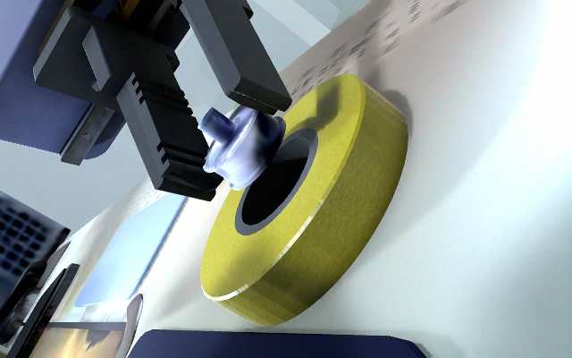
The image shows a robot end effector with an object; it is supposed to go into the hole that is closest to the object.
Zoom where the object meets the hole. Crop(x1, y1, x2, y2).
crop(180, 100, 360, 280)
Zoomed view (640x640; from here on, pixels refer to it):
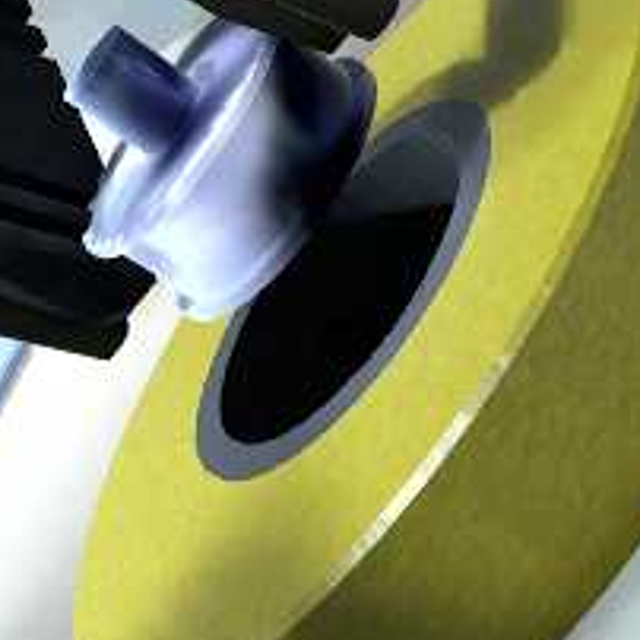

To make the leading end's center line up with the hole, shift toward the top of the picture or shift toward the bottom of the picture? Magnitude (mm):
down, 3 mm

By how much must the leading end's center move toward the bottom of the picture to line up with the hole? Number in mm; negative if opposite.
3

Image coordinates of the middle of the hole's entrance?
(333, 285)

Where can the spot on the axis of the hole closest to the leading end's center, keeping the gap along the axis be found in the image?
(252, 230)

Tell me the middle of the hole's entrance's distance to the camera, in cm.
14.0 cm

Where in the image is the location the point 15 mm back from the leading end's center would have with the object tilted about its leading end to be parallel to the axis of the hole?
(97, 68)

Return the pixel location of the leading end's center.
(277, 191)

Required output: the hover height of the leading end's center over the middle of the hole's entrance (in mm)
7 mm

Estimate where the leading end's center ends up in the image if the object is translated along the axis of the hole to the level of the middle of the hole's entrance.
(357, 247)

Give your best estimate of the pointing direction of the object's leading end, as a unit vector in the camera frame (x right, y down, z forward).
[0.78, 0.52, 0.34]

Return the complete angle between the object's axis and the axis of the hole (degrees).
1°
